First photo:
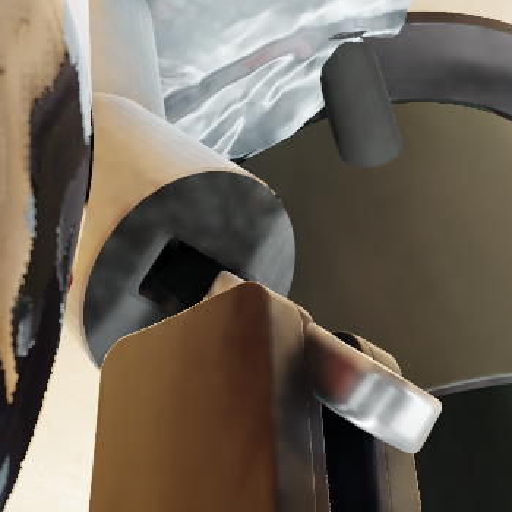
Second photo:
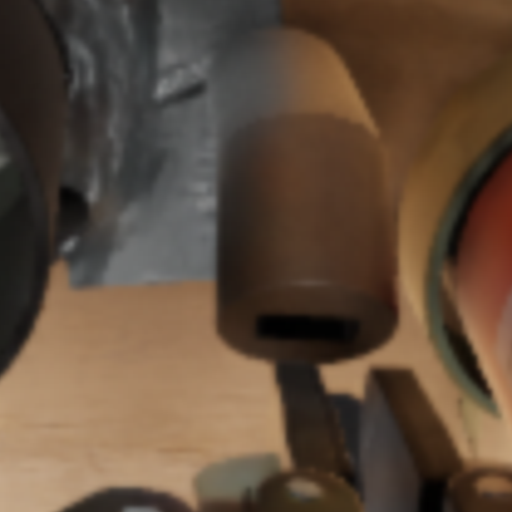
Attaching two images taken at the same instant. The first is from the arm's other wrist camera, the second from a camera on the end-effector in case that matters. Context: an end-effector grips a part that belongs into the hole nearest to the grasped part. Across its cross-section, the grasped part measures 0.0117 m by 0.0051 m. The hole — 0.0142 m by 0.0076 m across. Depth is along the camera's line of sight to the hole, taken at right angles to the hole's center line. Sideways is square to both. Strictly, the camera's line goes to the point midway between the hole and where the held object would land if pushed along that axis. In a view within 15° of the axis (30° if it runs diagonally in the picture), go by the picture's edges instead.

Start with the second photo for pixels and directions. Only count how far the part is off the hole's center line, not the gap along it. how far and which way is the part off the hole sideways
3.3 mm right

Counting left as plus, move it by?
3.3 mm

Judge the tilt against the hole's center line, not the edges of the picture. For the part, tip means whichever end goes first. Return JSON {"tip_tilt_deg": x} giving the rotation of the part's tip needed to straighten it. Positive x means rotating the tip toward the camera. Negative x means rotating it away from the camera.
{"tip_tilt_deg": -5}

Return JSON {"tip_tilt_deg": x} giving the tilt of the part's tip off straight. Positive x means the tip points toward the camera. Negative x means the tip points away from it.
{"tip_tilt_deg": 5}

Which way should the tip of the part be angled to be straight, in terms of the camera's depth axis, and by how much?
Away from the camera, 5°

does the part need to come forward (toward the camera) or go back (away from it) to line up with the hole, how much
forward, 2.5 mm

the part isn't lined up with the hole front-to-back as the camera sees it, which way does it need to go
forward, toward the camera
